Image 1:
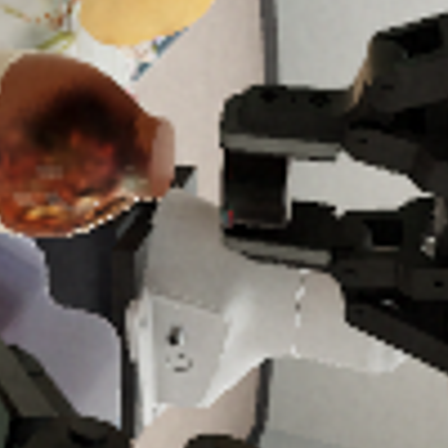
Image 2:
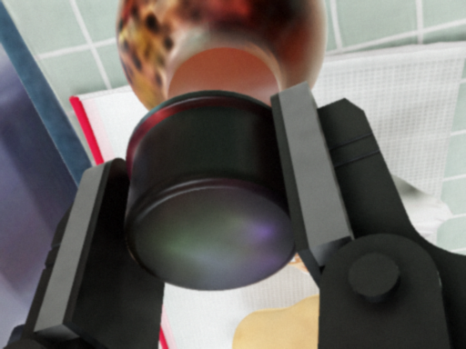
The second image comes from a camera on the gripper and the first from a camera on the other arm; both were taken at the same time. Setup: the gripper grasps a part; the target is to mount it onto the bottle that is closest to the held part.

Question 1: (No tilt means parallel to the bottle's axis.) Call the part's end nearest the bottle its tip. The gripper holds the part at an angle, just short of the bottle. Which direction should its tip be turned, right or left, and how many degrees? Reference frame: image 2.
Right, 2 degrees
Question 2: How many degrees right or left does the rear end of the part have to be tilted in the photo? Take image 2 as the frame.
2° left.
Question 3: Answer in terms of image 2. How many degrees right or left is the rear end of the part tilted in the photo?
2° right.
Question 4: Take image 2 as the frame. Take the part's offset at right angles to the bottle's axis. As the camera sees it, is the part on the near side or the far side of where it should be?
the far side
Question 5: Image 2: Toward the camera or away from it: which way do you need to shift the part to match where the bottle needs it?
Toward
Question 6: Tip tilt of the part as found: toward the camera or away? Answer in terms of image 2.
As found, the tip is tilted 7° toward the camera.
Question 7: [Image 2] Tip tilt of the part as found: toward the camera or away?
As found, the tip is tilted 7° toward the camera.
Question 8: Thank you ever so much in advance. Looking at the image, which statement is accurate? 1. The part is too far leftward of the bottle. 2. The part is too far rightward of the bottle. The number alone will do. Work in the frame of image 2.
1
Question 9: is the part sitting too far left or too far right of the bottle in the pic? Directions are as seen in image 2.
too far left
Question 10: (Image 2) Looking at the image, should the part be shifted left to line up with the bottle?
No
